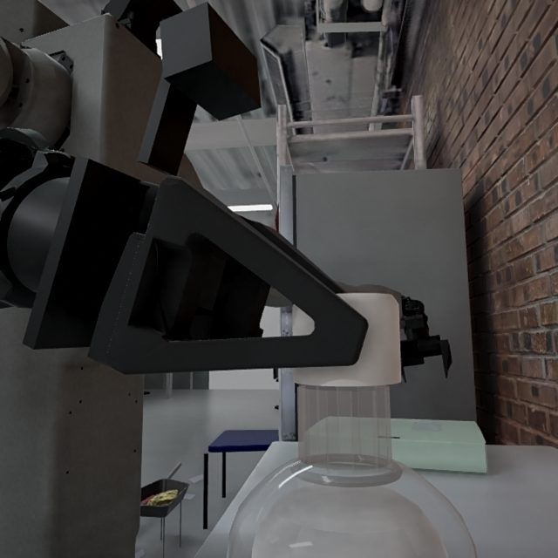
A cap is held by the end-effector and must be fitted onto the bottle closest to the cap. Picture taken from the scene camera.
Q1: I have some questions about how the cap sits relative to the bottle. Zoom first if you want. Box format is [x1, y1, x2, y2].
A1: [280, 250, 440, 410]
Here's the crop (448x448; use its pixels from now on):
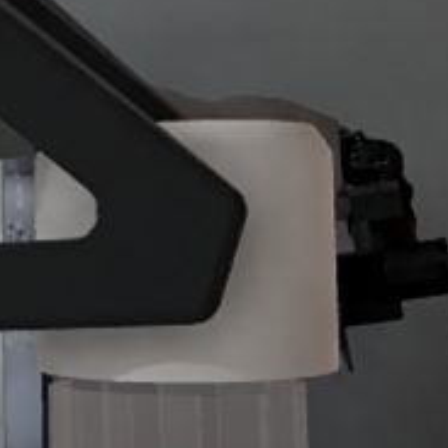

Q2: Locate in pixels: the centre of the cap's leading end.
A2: [184, 366]

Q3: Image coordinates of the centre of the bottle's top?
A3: [176, 383]

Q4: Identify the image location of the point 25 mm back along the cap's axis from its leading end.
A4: [177, 164]

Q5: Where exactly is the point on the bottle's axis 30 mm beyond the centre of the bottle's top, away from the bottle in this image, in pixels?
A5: [170, 145]

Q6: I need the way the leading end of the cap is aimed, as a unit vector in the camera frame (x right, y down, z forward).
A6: [0.02, 0.99, -0.12]

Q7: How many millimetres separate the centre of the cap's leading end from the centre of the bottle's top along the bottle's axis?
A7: 2.3 mm

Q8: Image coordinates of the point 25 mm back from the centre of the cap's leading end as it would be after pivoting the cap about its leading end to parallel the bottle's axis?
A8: [178, 164]

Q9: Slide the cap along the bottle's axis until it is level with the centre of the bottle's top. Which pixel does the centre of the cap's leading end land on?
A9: [184, 386]

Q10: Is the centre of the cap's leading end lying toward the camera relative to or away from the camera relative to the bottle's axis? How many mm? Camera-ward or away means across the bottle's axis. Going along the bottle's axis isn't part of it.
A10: Hard to tell from this view: somewhere between 8.0 mm toward and 7.0 mm away. A closer look or another angle would help.

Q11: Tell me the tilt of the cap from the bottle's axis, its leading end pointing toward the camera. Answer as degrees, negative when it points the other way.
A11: -1.2
